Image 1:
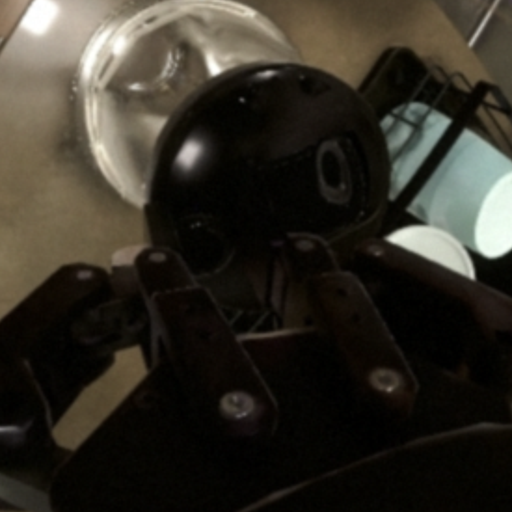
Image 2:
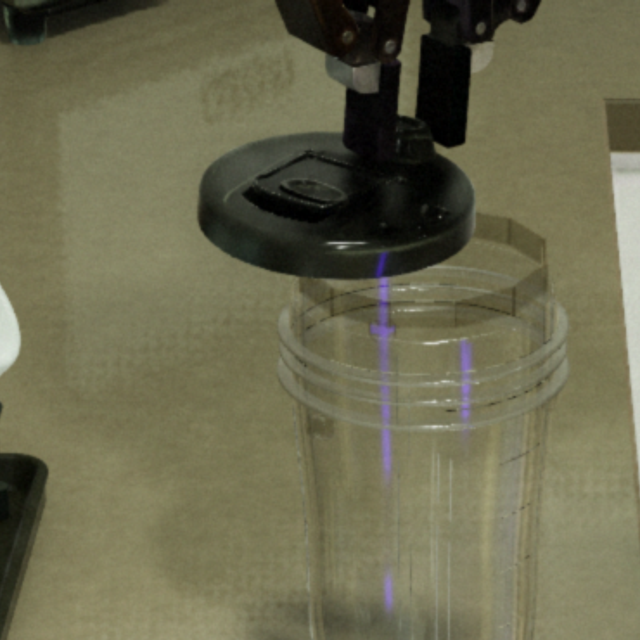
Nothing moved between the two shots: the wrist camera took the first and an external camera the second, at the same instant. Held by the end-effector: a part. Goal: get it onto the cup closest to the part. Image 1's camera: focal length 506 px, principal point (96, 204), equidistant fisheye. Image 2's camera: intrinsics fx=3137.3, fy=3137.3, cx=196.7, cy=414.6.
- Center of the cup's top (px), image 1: (212, 124)
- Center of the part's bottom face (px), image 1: (269, 187)
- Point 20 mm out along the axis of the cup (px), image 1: (228, 140)
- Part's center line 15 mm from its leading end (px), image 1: (284, 201)
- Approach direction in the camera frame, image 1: [-0.05, -0.41, 0.91]
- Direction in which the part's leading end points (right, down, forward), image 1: [-0.04, -0.35, 0.94]
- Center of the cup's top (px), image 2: (422, 252)
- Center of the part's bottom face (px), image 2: (335, 219)
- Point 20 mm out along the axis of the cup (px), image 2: (422, 198)
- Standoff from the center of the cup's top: 0.0099 m
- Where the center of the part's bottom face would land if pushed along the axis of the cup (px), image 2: (336, 245)
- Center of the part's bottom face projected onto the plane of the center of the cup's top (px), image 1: (261, 178)

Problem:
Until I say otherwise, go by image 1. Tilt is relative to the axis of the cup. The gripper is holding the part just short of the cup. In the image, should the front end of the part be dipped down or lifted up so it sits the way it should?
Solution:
up

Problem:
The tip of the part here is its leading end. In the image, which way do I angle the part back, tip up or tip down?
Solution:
Tip up

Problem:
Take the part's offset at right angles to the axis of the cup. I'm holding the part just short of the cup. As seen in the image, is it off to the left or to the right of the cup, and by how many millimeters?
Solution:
To the right, 22.1 mm

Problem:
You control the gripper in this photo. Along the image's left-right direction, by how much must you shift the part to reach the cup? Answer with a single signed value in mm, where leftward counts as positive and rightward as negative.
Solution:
+22.1 mm

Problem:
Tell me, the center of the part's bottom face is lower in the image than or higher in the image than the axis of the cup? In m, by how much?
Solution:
0.0218 m lower

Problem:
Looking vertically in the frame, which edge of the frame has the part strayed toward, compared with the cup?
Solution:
The bottom edge

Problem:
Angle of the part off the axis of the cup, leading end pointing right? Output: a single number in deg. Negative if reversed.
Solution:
0.7

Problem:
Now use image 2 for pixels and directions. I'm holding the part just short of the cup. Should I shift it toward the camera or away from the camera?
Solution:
I should shift it toward the camera.

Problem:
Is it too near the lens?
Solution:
No
